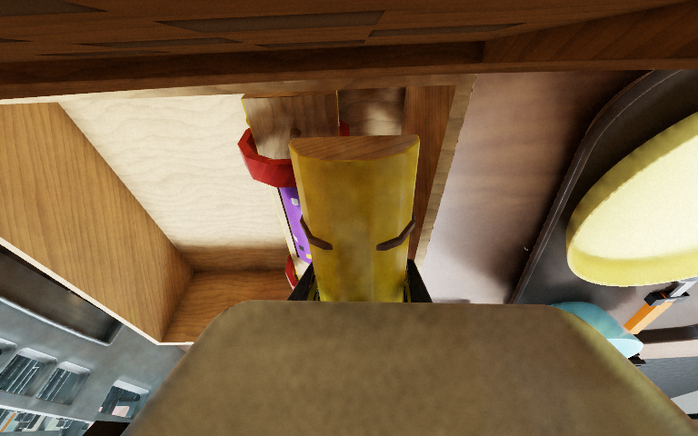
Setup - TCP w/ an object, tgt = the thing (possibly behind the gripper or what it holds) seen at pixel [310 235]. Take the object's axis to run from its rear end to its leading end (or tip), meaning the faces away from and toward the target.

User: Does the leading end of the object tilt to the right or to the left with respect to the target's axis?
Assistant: right

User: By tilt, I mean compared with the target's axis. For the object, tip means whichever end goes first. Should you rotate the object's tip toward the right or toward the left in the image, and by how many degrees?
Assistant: Toward the left, 6°

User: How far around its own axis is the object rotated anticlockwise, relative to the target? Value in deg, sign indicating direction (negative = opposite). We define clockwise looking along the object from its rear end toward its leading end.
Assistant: 1

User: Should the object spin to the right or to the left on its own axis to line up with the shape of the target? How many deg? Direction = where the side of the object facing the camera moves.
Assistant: right, 1 degree

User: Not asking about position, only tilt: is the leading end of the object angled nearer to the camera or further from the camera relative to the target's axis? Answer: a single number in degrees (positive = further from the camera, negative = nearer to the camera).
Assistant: 7

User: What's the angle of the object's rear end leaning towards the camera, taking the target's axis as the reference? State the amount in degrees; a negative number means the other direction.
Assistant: 7

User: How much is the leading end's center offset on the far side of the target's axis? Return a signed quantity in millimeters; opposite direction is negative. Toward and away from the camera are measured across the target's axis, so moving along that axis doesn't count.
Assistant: -2

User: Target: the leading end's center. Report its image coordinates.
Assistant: (360, 281)

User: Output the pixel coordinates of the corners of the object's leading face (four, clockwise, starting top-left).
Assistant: (288, 137), (422, 133), (397, 355), (331, 351)

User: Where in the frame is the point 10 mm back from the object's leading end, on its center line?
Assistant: (359, 298)

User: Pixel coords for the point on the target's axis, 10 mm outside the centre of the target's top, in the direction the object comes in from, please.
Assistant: (308, 248)

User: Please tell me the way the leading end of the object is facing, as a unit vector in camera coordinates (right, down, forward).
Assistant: [0.08, -0.60, 0.80]

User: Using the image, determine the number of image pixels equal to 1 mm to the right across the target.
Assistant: 1.7

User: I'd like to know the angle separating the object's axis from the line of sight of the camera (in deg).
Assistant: 51 degrees

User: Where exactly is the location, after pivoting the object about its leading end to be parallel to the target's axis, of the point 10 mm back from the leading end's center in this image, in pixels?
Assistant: (361, 300)

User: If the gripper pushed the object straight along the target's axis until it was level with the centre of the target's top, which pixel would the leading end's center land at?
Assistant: (358, 234)
